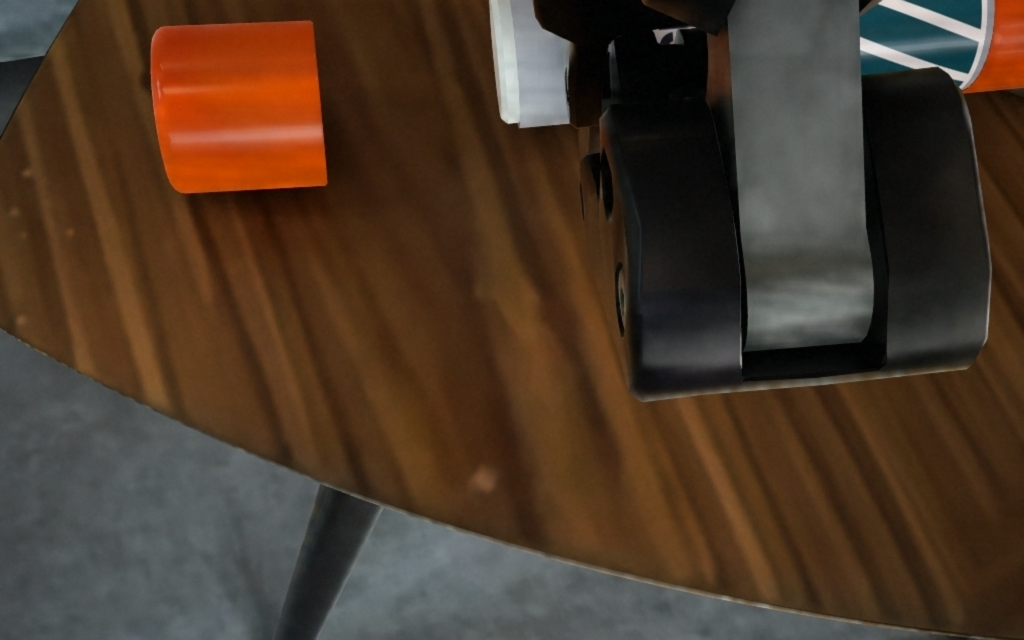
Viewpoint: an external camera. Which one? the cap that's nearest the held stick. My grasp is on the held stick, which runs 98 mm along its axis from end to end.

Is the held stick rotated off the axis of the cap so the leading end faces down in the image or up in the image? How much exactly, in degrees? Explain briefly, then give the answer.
Leading end at (494, 58)
50 mm back along its center line: (778, 31)
If it were straight, that would be at (764, 46)
The difference has a component of 13.2 px up in the image
At about 5.8 px/mm, that's 13.2 / 5.8 = 2.3 mm
Its tail end leans asin(2.3 / 50) = 3° that way, so its leading end points down in the image
Answer: 3 degrees down

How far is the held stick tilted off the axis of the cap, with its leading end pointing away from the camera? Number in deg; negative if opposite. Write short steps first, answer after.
Leading end at (494, 58)
50 mm back along its center line: (778, 31)
If it were straight, that would be at (764, 46)
The difference has a component of 16.8 px toward the camera
At about 2.43 px/mm, that's 16.8 / 2.43 = 6.9 mm
Its tail end leans asin(6.9 / 50) = 8° that way, so its leading end points away from the camera
Answer: +8
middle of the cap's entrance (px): (319, 104)
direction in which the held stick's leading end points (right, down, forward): [-0.99, 0.10, -0.03]
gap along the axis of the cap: 30.5 mm
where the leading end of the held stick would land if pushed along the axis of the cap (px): (316, 67)
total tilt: 8 degrees
